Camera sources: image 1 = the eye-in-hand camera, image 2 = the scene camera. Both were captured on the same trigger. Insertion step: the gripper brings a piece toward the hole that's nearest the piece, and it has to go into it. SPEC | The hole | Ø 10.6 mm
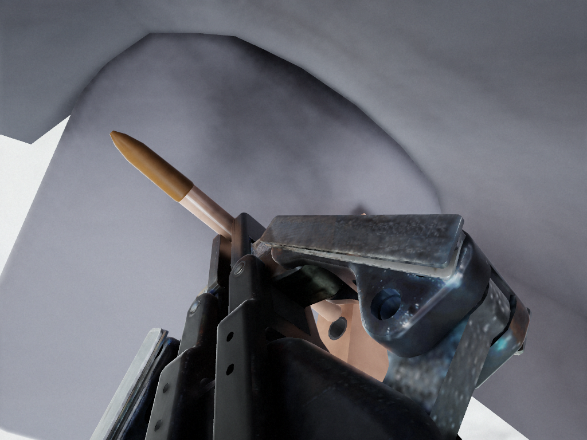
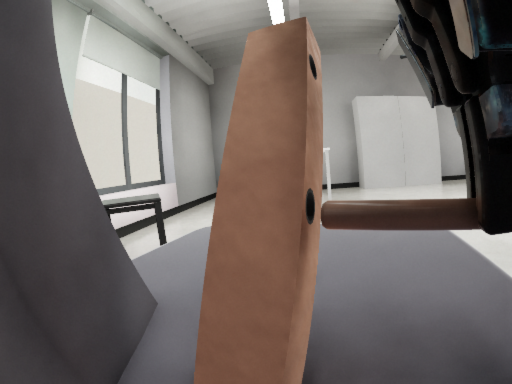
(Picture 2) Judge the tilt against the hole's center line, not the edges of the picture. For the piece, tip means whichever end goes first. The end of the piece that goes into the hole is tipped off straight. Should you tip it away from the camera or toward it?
toward
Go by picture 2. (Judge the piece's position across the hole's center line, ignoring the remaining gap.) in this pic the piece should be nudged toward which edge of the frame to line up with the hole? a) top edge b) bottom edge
a
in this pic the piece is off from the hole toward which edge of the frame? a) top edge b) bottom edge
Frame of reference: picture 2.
b
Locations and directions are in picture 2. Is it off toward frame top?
No
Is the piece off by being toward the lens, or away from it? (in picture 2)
Toward the lens, 4.0 mm.
